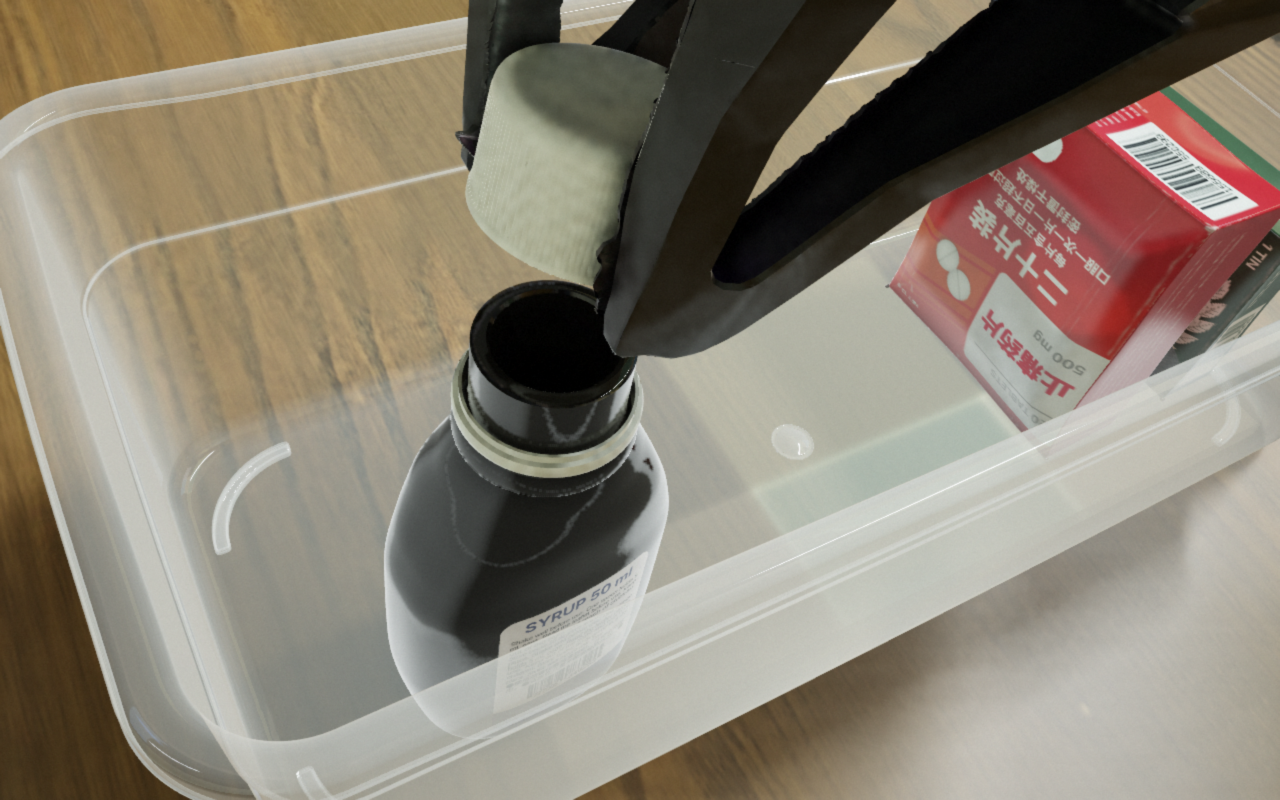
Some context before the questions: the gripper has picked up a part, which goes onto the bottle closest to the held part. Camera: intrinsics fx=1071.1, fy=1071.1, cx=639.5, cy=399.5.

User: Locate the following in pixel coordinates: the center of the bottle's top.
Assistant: (555, 338)
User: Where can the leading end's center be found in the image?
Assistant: (585, 216)
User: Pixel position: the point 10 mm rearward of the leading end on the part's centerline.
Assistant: (606, 144)
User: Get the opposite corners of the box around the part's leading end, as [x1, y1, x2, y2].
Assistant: [465, 151, 700, 291]
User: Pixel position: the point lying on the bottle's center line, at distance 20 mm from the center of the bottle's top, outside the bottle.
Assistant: (568, 237)
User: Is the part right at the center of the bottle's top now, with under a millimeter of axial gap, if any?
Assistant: no
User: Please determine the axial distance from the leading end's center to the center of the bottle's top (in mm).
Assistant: 26.7
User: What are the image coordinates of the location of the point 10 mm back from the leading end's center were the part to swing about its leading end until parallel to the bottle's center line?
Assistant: (595, 152)
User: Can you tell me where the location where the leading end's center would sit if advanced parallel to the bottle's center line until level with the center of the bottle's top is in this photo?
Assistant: (565, 355)
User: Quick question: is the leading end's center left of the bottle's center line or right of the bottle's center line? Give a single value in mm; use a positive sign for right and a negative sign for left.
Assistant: 1.7
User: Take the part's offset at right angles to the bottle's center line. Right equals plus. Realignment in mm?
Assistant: -1.7 mm
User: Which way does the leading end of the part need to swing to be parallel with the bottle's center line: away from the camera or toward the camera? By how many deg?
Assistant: 11° away
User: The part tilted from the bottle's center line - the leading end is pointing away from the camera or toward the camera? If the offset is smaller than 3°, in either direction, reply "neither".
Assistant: toward
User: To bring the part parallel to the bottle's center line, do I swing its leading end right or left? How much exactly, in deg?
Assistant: 7° right
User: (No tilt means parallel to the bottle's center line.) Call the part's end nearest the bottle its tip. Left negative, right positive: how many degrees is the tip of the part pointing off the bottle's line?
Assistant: -7°
